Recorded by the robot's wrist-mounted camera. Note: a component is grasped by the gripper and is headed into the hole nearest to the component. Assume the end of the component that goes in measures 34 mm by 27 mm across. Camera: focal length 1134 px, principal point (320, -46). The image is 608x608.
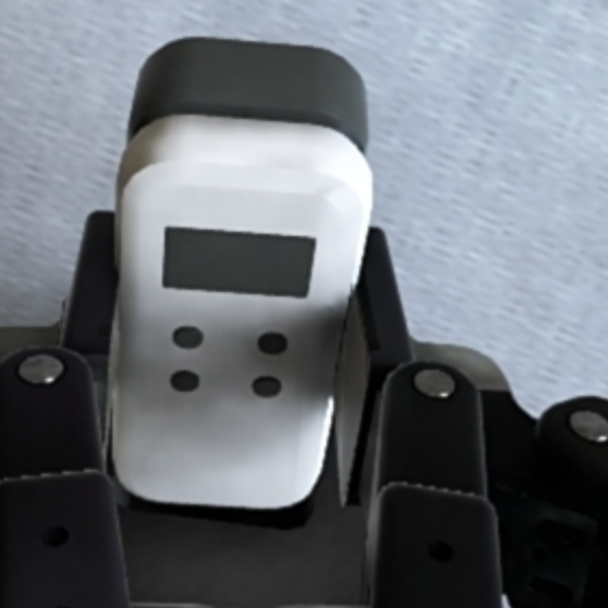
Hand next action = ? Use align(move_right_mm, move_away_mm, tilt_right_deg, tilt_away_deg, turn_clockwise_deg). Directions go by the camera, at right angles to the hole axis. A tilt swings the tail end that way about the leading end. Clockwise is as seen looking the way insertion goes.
align(0.5, 3.1, 0, 6, 4)

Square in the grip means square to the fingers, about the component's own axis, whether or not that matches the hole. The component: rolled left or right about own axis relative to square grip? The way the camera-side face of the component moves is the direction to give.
left

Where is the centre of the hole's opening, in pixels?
(220, 449)

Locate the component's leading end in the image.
(218, 440)

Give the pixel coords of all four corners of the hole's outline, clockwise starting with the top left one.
(139, 375), (322, 399), (311, 533), (105, 506)

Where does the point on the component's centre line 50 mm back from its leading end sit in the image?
(238, 243)

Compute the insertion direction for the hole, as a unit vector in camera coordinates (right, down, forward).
[-0.10, 0.88, 0.46]

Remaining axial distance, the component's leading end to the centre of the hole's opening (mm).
6.3 mm

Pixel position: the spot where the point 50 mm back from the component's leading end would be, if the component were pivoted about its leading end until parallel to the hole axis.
(239, 218)

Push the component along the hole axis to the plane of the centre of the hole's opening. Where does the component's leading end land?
(216, 464)
